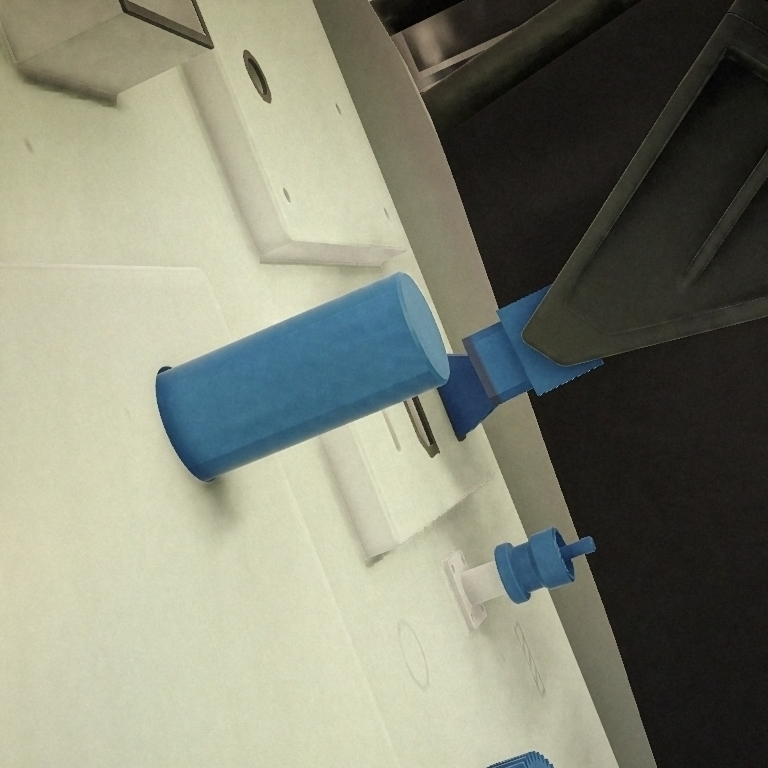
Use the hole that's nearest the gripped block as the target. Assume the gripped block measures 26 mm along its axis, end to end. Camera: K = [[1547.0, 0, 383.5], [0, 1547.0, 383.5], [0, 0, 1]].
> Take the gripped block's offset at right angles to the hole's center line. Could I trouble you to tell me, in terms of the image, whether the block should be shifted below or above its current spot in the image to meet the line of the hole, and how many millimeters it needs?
Below, 2.2 mm

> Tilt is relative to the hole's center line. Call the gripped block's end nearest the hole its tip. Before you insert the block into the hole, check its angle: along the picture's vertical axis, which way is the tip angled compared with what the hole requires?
Down

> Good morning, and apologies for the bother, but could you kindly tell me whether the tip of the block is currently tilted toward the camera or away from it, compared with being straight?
Toward
